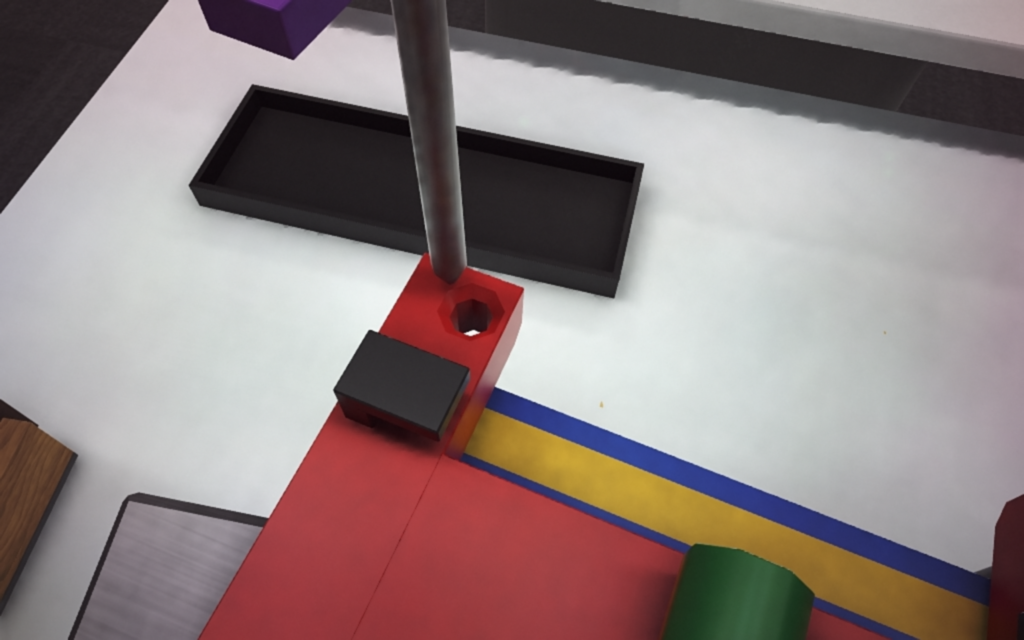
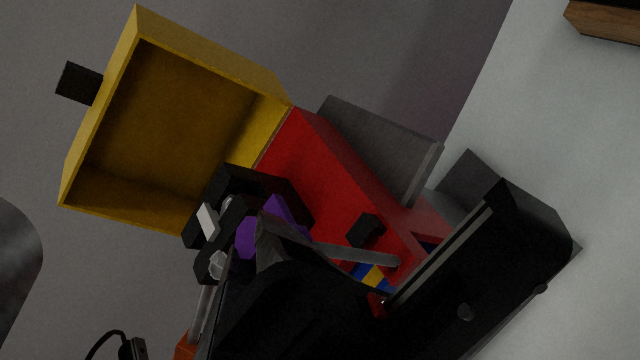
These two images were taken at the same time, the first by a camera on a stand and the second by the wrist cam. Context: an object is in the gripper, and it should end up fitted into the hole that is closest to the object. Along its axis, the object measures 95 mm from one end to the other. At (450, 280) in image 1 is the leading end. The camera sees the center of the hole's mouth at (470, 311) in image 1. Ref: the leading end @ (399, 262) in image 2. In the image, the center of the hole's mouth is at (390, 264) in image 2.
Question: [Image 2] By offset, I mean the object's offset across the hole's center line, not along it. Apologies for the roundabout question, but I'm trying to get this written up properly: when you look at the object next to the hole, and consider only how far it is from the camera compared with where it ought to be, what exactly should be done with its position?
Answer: Move it farther from the camera
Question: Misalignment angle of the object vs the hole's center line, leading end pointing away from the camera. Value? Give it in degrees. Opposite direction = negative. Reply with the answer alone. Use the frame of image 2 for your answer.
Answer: 1
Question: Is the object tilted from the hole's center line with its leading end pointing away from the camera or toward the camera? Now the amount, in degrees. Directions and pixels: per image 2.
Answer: away, 1°
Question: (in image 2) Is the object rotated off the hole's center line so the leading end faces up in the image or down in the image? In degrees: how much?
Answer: 0°
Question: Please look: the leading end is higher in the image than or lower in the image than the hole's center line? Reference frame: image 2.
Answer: higher
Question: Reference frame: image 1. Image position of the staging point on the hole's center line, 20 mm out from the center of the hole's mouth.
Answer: (467, 246)
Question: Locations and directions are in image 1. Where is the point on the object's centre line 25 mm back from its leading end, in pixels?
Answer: (440, 188)
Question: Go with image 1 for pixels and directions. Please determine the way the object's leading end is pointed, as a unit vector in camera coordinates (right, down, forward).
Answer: [-0.01, 0.52, 0.85]
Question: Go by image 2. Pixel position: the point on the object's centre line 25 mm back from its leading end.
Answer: (367, 256)
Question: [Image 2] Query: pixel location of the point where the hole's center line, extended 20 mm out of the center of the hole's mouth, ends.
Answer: (364, 261)
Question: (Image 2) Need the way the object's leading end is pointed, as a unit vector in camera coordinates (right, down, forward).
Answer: [0.71, 0.21, 0.68]
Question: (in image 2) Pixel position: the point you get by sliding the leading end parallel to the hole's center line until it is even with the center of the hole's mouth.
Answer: (401, 262)
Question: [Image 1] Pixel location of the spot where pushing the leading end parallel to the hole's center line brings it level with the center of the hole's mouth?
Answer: (451, 284)
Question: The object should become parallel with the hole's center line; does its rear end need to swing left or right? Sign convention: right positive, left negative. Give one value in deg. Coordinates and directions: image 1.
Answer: 1
